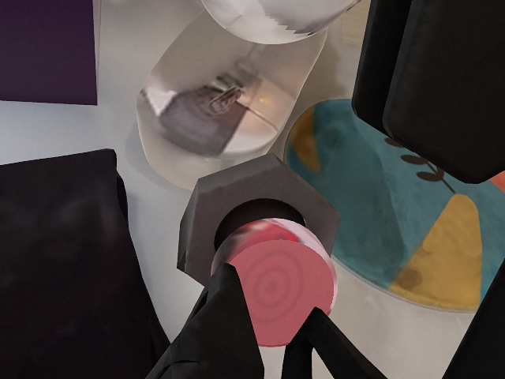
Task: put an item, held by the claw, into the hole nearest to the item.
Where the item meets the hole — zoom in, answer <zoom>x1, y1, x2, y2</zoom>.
<zoom>150, 159, 370, 379</zoom>
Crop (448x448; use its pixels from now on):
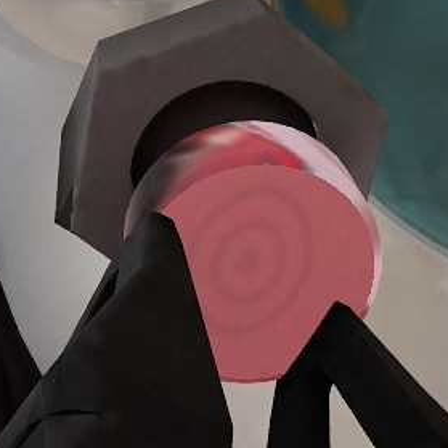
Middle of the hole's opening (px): (229, 175)
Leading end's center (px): (243, 229)
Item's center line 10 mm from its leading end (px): (250, 253)
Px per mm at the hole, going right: 4.2
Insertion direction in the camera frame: [-0.10, -0.29, 0.95]
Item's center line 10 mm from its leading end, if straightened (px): (250, 253)
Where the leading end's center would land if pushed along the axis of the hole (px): (220, 152)
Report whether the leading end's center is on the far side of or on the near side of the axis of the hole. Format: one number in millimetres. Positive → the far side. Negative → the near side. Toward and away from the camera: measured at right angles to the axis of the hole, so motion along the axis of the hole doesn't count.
-6.5
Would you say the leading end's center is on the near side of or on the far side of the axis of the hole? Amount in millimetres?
6.5 mm to the near side
